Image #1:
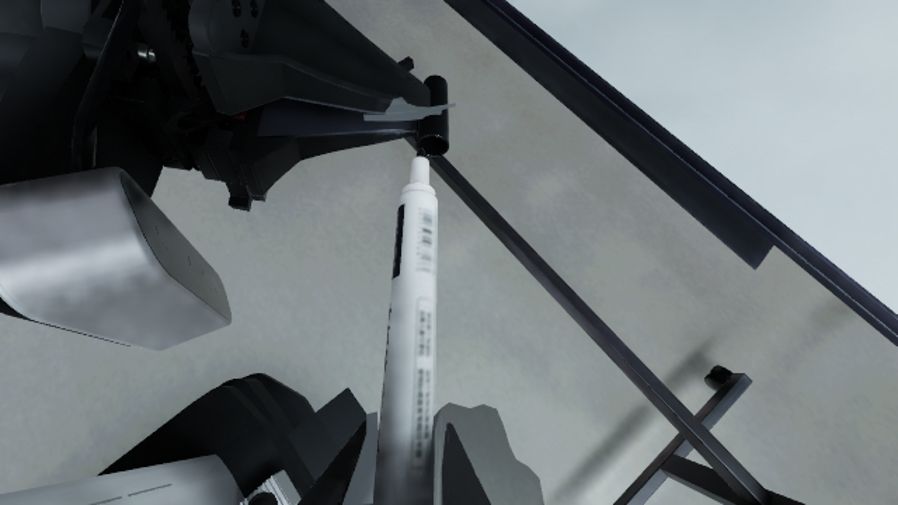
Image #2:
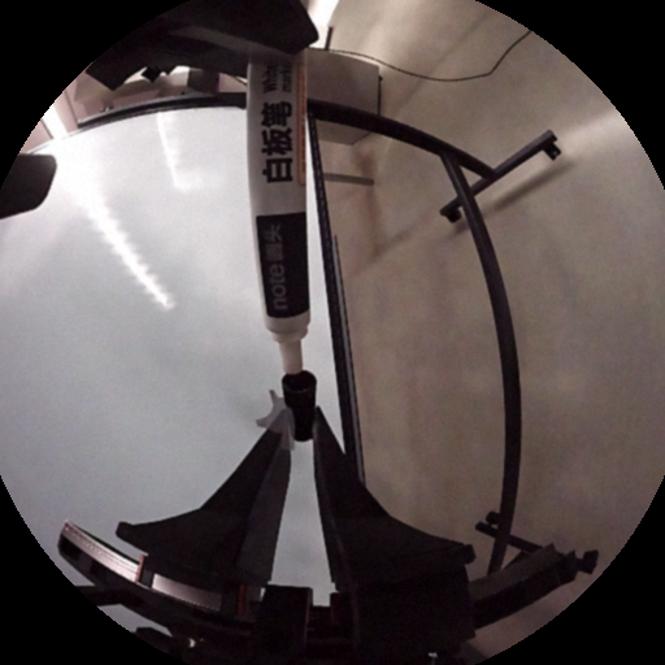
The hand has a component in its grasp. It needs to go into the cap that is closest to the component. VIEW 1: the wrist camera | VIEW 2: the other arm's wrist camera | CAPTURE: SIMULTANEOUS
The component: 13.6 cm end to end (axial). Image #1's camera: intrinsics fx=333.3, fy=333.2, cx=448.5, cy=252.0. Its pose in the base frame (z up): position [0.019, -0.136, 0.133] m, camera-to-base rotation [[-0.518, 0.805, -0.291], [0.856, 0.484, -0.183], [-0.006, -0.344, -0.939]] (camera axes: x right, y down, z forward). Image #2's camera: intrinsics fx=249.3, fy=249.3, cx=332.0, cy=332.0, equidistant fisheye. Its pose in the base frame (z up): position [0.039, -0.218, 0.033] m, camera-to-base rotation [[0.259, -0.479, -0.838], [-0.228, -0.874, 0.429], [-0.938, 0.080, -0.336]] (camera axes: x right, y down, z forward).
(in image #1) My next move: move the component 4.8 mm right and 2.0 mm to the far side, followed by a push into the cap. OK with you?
Not yet. Swing the component's back end 3° to the far side, pivoting on its leading end. Then make that move, and push it straight in.
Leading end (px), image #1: (421, 148)
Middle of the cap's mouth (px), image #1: (432, 146)
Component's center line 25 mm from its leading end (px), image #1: (418, 197)
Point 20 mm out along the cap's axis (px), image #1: (430, 185)
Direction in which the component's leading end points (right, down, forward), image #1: [0.00, -0.89, 0.45]
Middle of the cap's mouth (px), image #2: (299, 380)
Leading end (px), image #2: (295, 383)
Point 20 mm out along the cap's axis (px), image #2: (297, 338)
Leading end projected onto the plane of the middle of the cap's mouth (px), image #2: (295, 389)
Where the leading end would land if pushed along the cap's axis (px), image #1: (421, 142)
